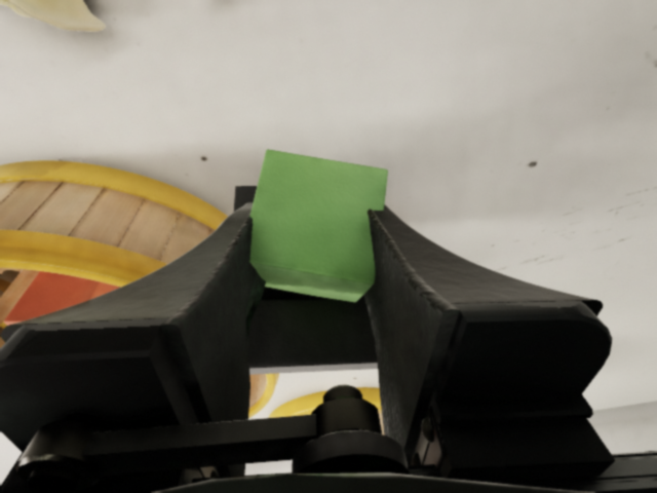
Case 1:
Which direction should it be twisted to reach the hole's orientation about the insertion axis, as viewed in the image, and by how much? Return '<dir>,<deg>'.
counterclockwise,11
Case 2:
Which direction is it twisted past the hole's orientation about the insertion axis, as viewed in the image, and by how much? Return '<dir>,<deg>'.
clockwise,11
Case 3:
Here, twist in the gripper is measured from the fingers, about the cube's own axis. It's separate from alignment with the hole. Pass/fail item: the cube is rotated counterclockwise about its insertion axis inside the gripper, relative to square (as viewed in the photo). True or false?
False
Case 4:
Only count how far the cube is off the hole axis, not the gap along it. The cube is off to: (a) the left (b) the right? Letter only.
b
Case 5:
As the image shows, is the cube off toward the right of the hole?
Yes
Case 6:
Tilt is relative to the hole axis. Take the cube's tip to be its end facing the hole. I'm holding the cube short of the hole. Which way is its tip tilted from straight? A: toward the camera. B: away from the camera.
B
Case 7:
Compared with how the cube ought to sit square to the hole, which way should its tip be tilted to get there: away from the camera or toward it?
Toward it
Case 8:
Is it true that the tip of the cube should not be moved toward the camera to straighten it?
No
